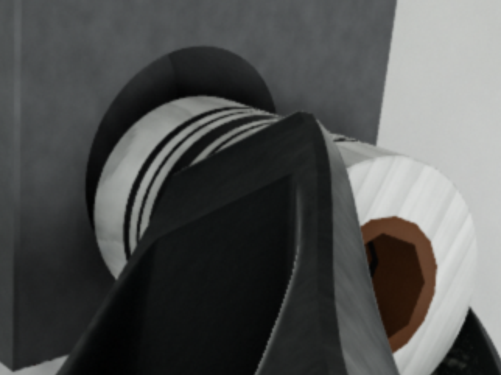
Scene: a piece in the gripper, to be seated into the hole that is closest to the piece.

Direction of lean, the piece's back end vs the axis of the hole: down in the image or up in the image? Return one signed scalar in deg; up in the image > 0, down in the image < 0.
0.7
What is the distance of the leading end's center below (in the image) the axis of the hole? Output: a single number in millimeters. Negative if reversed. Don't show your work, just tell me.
5.0
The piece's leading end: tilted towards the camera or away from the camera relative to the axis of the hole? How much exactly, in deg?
12.1° away
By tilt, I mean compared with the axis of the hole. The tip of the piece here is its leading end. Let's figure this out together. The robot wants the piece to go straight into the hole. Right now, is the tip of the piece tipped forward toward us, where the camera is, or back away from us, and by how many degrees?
Back away from us, 12.1 degrees.
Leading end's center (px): (196, 204)
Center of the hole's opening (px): (189, 166)
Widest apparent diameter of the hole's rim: 242 px
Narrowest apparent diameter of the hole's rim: 180 px
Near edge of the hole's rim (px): (100, 121)
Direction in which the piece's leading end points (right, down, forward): [-0.62, -0.28, 0.74]
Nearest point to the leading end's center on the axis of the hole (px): (210, 175)
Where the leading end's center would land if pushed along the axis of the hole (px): (176, 194)
